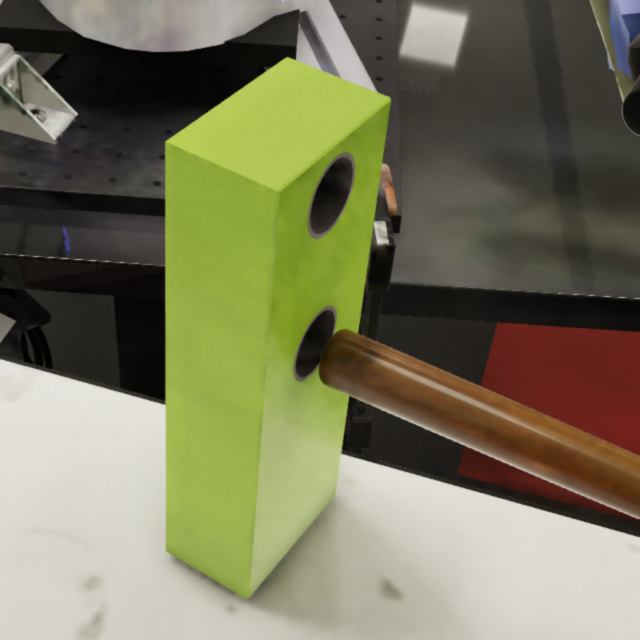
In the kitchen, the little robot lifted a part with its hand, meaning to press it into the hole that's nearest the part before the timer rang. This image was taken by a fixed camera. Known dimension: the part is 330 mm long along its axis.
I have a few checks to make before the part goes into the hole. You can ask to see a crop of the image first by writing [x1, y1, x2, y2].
[240, 220, 520, 500]
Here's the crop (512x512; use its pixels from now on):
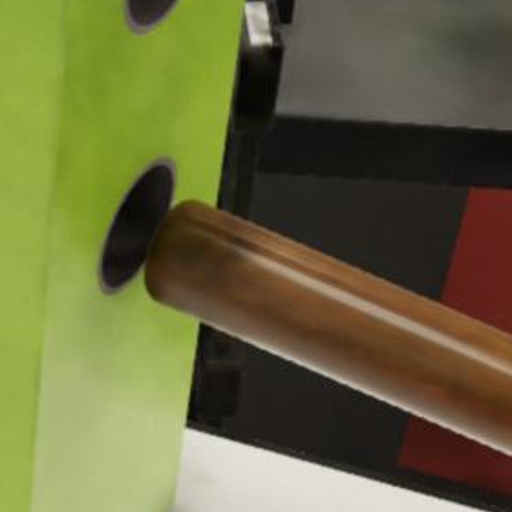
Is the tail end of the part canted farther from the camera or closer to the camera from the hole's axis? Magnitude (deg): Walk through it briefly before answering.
If it were straight, the part would be seen about 70° from end-on
It's seen about 68° from end-on
Its tail end leans 70 - 68 = 2° closer to the camera, so its leading end points farther from the camera
Answer: Closer, 2 degrees
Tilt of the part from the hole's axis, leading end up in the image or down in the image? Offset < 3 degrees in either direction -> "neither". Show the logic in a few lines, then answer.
Leading end at (164, 245)
50 mm back along its center line: (466, 378)
If it were straight, that would be at (464, 392)
The difference has a component of 13.7 px up in the image
At about 7.12 px/mm, that's 13.7 / 7.12 = 1.9 mm
Its tail end leans asin(1.9 / 50) = 2° that way, so its leading end points down in the image
Answer: neither
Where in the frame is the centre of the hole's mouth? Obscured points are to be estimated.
(138, 226)
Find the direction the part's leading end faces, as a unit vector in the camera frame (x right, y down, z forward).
[-0.84, -0.36, 0.40]
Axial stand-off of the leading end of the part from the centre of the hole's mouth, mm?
5.1 mm
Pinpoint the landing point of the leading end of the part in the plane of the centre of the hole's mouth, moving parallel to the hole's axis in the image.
(135, 231)
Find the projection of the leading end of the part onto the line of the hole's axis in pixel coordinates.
(167, 240)
